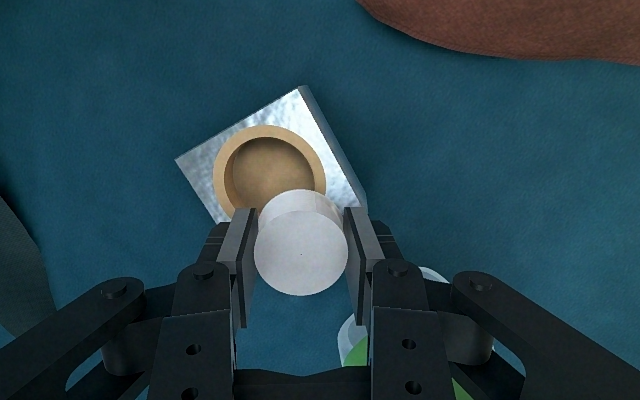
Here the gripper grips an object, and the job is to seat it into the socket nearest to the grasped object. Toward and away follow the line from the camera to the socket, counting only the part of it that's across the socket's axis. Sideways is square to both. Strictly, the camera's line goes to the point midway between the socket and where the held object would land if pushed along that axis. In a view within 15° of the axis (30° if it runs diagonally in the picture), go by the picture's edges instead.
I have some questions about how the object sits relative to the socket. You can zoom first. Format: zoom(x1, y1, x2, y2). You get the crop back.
zoom(80, 30, 410, 360)
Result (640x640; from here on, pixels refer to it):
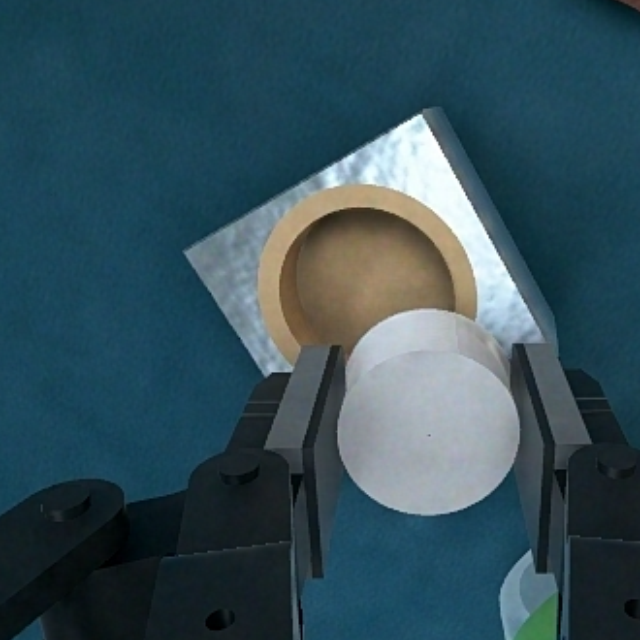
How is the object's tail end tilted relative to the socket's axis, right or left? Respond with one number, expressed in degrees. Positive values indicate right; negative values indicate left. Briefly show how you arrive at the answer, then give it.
Leading end at (429, 392)
10 mm back along its center line: (429, 414)
If it were straight, that would be at (422, 413)
The difference has a component of 6.2 px right
At about 5.67 px/mm, that's 6.2 / 5.67 = 1.1 mm
Its tail end leans asin(1.1 / 10) = 6° that way, so its leading end points left
Answer: 6
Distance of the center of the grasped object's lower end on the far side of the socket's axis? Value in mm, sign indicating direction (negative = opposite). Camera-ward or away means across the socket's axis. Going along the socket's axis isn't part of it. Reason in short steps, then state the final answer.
Leading end at (429, 392), socket at (366, 297)
Gap along the axis ≈ 2.9 mm
Pushed straight in, it lands at (431, 386)
Its miss has a component of 50.4 px to the far side
Scale that way ≈ 4.95 px/mm
Offset = 50.4 / 4.95 = 10.2 mm
Answer: 10.2
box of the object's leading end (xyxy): [343, 308, 514, 470]
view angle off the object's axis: 23°
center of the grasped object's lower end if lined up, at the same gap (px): (363, 301)
